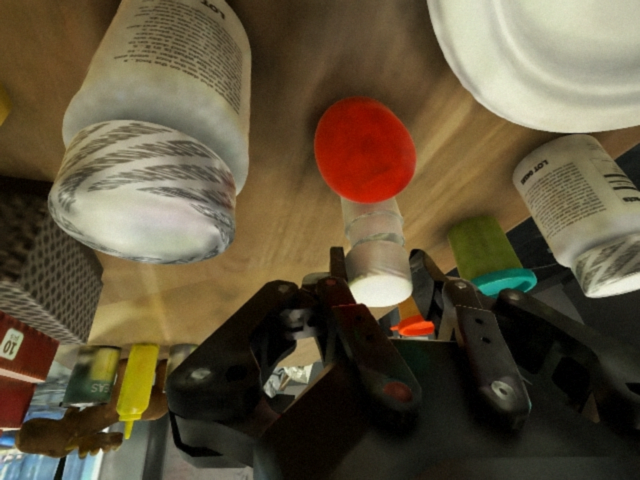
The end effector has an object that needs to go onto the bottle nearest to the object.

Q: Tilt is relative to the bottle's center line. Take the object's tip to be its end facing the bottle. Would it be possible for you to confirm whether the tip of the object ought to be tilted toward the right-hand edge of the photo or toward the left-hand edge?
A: It ought to be tilted toward the left-hand edge.
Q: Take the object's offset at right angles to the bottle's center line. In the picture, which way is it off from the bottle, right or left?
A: left
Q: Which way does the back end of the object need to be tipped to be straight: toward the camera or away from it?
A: The back end needs to be tipped away from the camera.
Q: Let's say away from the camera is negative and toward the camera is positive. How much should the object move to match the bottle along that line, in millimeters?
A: -3.1 mm
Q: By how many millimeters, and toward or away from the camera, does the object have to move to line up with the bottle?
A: 3.1 mm away from the camera.
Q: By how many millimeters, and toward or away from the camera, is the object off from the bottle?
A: 3.1 mm toward the camera.
